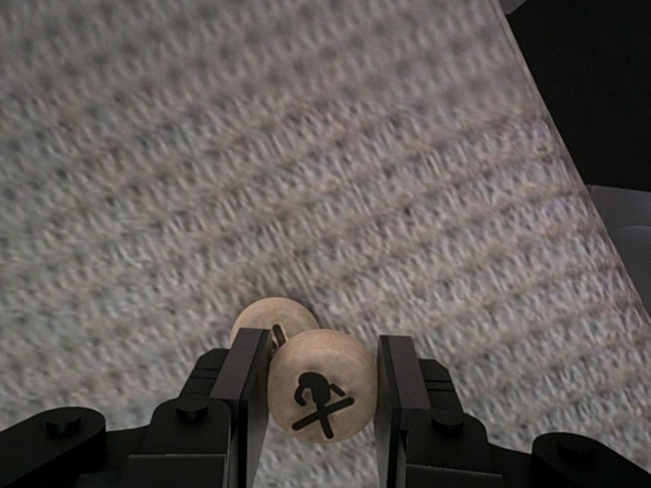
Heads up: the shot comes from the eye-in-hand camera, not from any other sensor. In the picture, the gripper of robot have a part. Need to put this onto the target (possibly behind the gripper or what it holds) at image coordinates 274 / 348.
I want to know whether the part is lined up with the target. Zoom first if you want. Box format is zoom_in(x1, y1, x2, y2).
zoom_in(120, 188, 420, 488)
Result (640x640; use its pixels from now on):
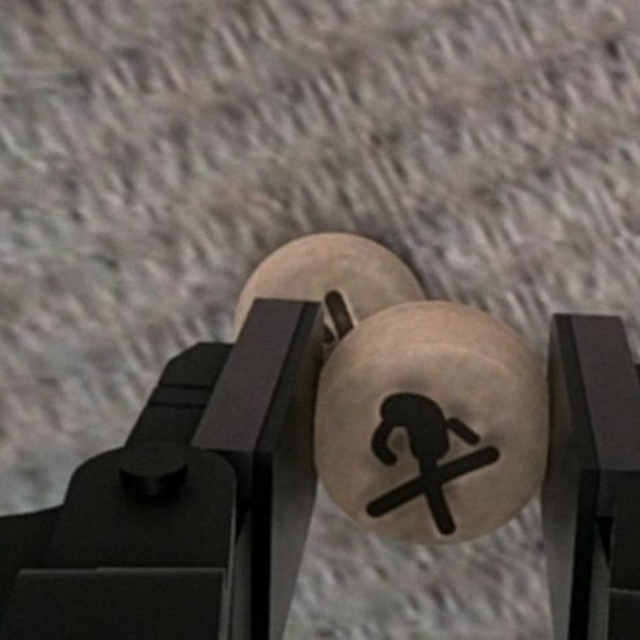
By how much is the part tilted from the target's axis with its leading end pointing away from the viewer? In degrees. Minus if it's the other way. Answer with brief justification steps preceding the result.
If it were straight, the part would be seen about 17° from end-on
It's seen about 32° from end-on
Its back end leans 32 - 17 = 15° away from the viewer, so its leading end points toward the viewer
Answer: -15
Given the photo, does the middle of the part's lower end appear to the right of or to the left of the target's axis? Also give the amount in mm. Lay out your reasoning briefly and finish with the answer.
Leading end at (433, 394), target at (328, 342)
Gap along the axis ≈ 29.6 mm
Pushed straight on, it lands at (438, 322)
Its miss has a component of 104.1 px to the right
Scale that way ≈ 8.0 px/mm
Offset = 104.1 / 8.0 = 13.0 mm
Answer: 13.0 mm right
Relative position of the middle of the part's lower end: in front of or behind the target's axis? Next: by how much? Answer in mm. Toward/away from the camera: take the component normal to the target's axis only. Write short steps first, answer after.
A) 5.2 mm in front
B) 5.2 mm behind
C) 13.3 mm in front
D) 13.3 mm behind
Leading end at (433, 394), target at (328, 342)
Gap along the axis ≈ 29.6 mm
Pushed straight on, it lands at (438, 322)
Its miss has a component of 40.7 px toward the viewer
Scale that way ≈ 7.79 px/mm
Offset = 40.7 / 7.79 = 5.2 mm
Answer: A
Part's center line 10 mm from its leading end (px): (430, 449)
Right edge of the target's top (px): (422, 360)
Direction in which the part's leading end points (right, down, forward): [0.03, -0.37, 0.93]
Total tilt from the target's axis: 15°
